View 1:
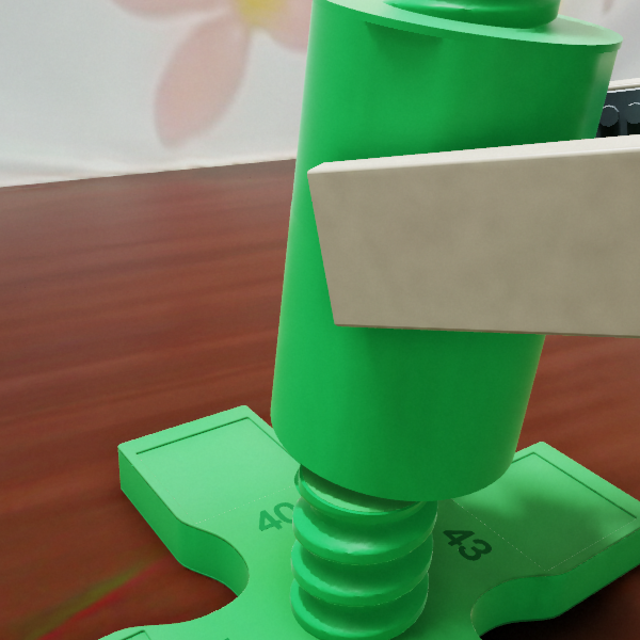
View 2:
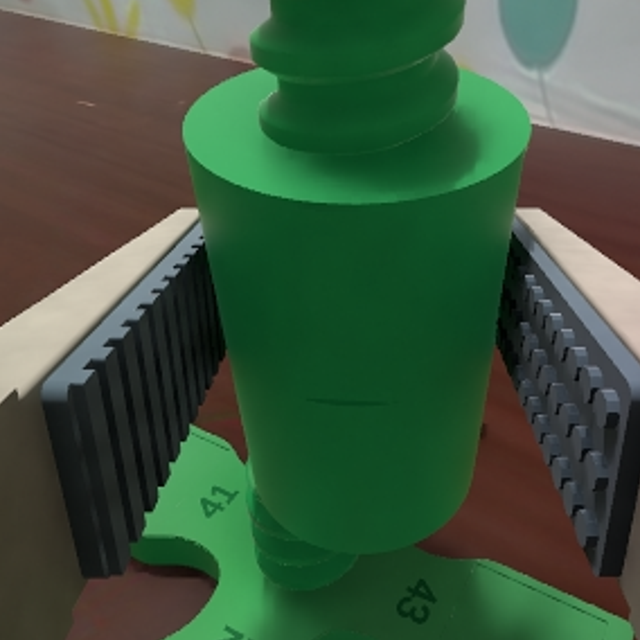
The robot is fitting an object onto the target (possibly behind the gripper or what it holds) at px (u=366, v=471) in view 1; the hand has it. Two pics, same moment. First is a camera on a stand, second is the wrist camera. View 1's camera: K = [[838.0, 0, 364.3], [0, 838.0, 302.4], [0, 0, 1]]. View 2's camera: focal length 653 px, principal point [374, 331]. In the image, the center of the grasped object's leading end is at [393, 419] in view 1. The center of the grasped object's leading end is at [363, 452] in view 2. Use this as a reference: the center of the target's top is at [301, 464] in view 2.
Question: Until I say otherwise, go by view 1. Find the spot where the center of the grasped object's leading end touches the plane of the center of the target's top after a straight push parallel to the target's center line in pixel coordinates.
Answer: [392, 434]
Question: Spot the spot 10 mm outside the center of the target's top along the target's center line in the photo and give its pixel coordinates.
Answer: [370, 417]
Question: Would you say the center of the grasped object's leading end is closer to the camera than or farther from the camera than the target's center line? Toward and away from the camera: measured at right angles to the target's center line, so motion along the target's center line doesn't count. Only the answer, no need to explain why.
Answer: farther
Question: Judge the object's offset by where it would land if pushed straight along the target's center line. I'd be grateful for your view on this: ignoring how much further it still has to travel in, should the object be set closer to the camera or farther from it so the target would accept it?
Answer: closer
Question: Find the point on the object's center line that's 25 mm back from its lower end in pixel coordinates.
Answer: [417, 288]
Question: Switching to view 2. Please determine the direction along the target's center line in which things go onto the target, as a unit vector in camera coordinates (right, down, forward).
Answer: [-0.01, 0.80, 0.60]
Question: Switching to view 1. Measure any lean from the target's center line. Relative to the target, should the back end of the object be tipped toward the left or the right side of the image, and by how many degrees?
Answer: Toward the left side, 4 degrees
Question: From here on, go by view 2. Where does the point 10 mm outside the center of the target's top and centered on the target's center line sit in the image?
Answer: [298, 427]
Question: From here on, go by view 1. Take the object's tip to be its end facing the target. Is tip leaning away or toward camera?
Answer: away
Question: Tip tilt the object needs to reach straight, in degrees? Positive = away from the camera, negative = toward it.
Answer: -2°
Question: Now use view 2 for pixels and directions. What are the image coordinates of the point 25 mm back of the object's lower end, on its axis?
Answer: [361, 359]
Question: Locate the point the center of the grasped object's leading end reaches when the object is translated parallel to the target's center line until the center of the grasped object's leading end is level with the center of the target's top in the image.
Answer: [363, 463]
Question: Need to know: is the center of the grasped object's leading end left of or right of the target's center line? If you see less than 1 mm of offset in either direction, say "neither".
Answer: right
